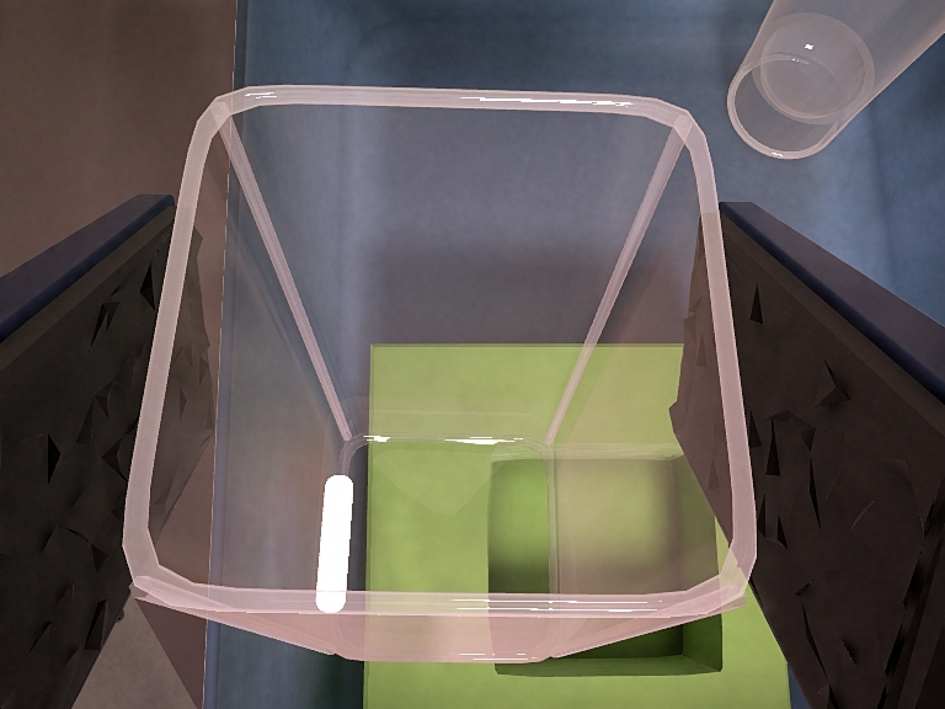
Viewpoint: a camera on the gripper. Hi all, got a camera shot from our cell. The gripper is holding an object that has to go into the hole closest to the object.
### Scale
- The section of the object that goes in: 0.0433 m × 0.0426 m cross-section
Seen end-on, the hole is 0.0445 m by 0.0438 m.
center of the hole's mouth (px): (603, 556)
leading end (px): (446, 543)
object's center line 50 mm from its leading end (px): (447, 461)
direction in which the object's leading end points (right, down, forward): [-0.03, 0.41, 0.91]
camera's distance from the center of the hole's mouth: 17.3 cm
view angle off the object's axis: 12 degrees
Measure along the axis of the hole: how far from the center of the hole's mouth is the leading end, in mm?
Can't tell exactly from nearly end-on: about 0 to 18 mm. A look from the side would settle it.
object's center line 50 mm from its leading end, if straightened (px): (443, 537)
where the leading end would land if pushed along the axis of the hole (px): (446, 543)
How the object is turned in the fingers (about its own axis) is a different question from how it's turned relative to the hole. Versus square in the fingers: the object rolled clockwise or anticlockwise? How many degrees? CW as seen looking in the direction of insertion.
clockwise, 1 degree
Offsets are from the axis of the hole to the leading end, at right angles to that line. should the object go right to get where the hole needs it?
yes
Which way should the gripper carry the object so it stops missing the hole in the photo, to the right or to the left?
It should carry it to the right.
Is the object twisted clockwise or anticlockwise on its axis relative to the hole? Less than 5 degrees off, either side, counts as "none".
none
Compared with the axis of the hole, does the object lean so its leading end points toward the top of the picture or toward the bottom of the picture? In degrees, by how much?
down, 11 degrees
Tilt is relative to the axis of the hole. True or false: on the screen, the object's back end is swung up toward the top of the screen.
True
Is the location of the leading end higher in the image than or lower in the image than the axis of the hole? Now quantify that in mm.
higher, 2 mm
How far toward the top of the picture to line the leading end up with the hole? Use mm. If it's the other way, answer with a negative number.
-2
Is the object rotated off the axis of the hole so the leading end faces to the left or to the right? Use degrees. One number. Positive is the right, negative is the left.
0
